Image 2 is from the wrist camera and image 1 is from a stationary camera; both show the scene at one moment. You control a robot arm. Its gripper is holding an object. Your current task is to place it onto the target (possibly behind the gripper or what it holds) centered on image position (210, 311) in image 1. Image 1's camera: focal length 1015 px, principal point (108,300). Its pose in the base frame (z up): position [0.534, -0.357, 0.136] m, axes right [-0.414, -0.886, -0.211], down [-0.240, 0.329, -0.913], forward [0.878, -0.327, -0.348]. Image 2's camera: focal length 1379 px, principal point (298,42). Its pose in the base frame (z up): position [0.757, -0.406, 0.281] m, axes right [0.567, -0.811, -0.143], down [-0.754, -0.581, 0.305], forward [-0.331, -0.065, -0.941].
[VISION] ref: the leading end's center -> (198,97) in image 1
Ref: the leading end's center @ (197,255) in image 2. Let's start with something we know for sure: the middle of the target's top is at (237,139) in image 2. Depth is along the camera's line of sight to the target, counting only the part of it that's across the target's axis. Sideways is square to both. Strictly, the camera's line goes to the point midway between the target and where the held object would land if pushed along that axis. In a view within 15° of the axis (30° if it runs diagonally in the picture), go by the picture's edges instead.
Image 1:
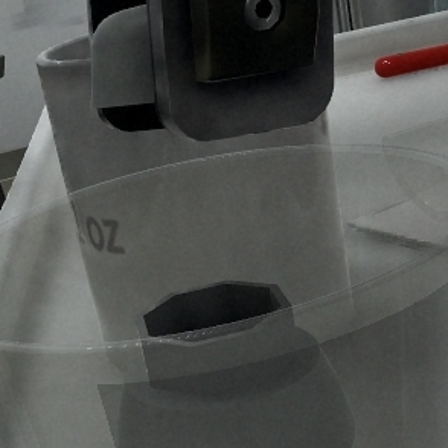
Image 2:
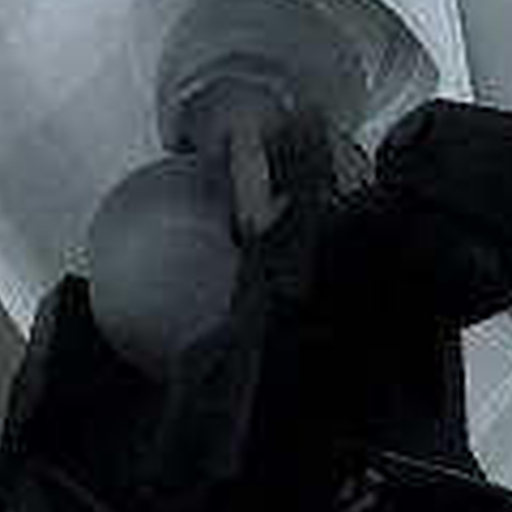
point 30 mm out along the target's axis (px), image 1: (174,122)
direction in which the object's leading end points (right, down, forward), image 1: [0.10, 0.98, 0.19]
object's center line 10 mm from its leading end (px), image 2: (196,290)
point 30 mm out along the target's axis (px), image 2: (198,217)
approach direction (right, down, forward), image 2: [0.14, -0.31, 0.94]
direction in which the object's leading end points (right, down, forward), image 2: [-0.06, -0.31, 0.95]
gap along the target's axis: 33.2 mm
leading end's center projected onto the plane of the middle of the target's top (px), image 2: (240,164)
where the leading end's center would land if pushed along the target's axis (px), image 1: (237,310)
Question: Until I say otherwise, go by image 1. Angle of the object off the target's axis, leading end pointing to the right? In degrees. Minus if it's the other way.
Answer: -6
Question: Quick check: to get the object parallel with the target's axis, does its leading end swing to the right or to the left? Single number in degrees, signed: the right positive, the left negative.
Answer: 6
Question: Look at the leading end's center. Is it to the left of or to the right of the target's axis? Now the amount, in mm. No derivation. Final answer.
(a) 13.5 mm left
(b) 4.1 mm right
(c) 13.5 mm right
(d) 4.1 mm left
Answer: b
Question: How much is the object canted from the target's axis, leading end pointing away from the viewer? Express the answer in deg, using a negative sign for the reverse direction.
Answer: -10
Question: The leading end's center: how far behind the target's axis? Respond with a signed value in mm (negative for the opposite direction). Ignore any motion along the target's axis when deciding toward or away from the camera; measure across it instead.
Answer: -1.7
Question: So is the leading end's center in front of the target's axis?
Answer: yes
